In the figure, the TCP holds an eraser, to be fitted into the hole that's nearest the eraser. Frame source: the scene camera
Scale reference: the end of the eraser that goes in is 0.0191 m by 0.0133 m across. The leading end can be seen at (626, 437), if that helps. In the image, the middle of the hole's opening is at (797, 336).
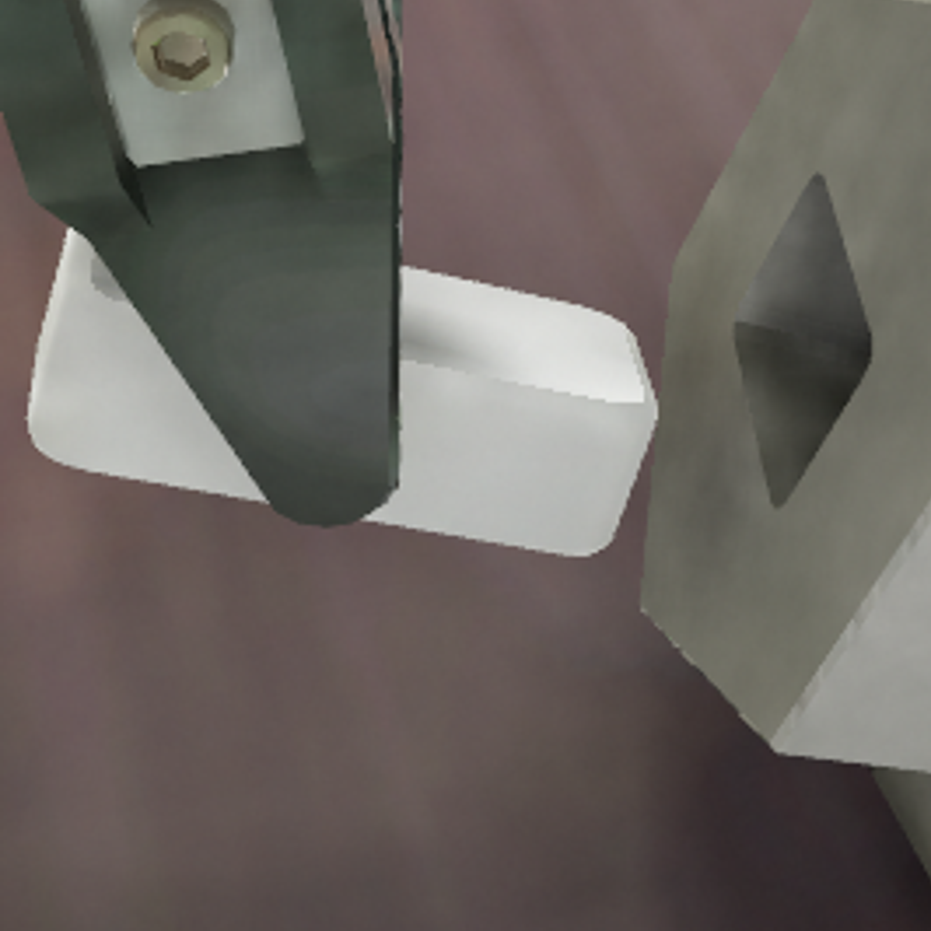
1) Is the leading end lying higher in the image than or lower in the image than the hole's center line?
lower
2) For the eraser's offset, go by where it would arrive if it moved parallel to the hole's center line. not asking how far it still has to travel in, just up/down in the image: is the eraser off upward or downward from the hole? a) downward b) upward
a
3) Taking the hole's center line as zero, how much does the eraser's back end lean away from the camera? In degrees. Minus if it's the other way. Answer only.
+4
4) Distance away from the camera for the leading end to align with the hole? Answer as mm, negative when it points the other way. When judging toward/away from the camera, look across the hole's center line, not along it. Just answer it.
-9.5
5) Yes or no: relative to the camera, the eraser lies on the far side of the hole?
Yes
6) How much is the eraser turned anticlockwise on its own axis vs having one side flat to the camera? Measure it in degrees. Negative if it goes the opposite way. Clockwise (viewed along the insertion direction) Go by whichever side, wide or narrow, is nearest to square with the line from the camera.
-27
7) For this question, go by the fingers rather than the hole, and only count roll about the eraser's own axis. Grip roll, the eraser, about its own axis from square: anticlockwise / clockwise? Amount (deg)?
6 degrees anticlockwise
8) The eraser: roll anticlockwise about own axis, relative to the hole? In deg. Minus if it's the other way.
+14
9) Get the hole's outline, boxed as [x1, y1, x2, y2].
[729, 161, 877, 520]
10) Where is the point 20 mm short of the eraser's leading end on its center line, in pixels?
(368, 385)
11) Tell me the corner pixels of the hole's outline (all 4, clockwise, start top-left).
(819, 161), (877, 354), (774, 520), (729, 321)
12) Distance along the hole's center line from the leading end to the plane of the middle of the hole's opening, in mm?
8.2 mm
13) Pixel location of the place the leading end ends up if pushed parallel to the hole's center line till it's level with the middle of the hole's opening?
(721, 456)
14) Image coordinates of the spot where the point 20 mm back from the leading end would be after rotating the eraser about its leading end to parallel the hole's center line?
(372, 385)
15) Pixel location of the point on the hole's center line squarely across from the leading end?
(700, 313)
